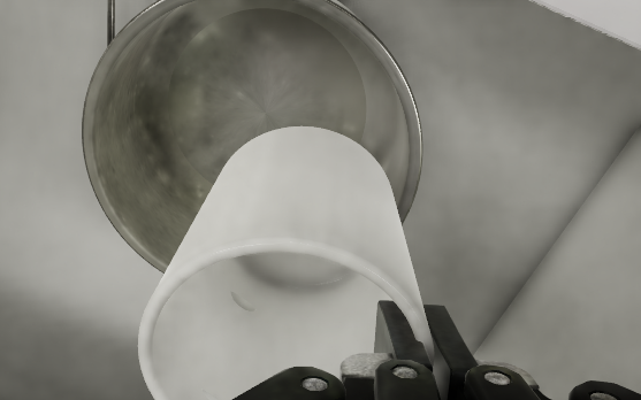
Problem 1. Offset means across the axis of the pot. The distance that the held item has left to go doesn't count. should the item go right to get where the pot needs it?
no
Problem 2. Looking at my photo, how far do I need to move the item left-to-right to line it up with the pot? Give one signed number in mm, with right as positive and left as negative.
-22.8 mm
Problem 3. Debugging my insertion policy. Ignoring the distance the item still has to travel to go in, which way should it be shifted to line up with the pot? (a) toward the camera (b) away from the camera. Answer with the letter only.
a
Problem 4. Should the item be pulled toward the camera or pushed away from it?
pulled
